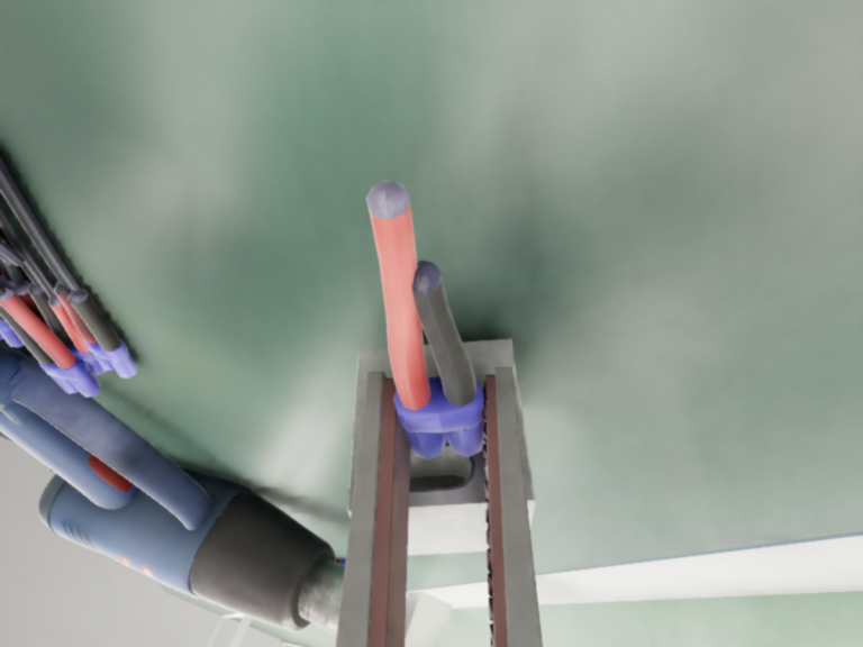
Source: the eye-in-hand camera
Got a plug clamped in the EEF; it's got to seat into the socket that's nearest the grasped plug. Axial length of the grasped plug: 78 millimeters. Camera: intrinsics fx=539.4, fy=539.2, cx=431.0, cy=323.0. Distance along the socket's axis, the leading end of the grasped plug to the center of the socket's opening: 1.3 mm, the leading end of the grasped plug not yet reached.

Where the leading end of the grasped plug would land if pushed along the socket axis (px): (447, 444)

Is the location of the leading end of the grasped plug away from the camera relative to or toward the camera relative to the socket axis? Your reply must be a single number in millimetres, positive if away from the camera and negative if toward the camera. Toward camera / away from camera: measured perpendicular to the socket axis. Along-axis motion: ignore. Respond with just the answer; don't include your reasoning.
4.9

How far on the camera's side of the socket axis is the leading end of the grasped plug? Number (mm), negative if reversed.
-4.9

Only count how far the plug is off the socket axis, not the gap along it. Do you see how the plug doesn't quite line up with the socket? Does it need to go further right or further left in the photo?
It needs to go further left.

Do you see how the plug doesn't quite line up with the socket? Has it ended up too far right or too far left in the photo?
It's ended up too far right.
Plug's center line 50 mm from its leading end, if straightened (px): (430, 308)
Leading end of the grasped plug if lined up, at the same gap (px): (428, 465)

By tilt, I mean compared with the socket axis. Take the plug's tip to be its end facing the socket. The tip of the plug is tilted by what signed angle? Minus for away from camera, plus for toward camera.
-3°

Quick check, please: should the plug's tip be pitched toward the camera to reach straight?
Yes
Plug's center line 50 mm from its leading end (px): (422, 320)
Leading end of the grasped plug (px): (447, 442)
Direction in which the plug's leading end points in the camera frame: [0.10, 0.57, 0.81]
